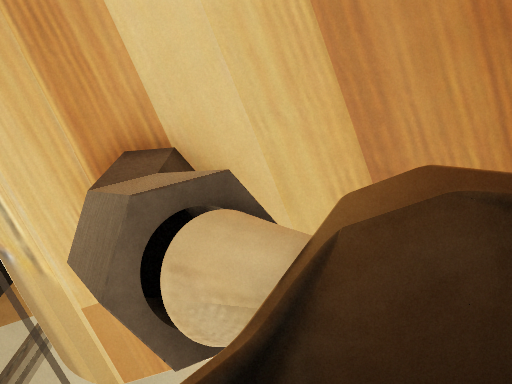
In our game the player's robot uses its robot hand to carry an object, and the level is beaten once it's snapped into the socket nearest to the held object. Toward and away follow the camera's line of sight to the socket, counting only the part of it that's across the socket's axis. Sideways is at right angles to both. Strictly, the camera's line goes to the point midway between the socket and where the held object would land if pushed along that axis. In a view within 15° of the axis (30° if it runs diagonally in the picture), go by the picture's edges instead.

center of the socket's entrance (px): (203, 269)
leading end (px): (223, 276)
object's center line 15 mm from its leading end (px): (265, 284)
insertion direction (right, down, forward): [-0.42, -0.02, 0.91]
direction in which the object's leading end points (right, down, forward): [-0.50, 0.06, 0.87]
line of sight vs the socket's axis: 21°
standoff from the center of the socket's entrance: 10 mm
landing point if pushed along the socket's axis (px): (205, 269)
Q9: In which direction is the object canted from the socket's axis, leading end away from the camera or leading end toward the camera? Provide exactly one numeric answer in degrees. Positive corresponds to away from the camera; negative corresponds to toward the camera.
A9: -3
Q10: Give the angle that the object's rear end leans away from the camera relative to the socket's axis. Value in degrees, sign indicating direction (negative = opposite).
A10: 3
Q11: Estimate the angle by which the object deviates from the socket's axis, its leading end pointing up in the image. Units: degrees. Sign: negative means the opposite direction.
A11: -6
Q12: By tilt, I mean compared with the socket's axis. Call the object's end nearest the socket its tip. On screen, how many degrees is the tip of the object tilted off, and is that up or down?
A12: 6°, down
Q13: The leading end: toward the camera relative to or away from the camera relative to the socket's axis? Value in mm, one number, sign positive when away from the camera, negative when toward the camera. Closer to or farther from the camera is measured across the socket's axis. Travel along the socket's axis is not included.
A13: 0
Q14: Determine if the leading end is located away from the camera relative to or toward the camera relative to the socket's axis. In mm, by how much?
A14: 0 mm
